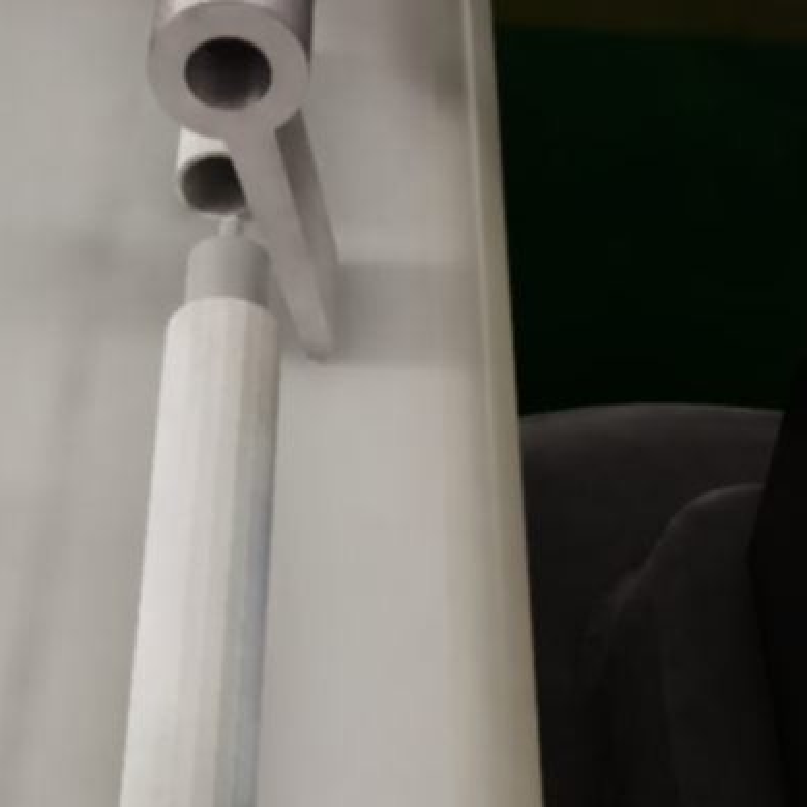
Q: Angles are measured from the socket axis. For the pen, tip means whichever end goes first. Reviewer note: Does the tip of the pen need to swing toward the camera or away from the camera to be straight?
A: The tip needs to swing 9° away from the camera.
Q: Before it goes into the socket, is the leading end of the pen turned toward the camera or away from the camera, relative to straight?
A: toward
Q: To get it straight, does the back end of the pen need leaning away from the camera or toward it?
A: Toward the camera
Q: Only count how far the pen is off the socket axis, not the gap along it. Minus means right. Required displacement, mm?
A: 2.0 mm
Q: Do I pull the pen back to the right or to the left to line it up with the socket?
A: left
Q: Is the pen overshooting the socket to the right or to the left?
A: right
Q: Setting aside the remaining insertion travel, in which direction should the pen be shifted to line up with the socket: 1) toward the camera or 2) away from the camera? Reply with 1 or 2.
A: 1
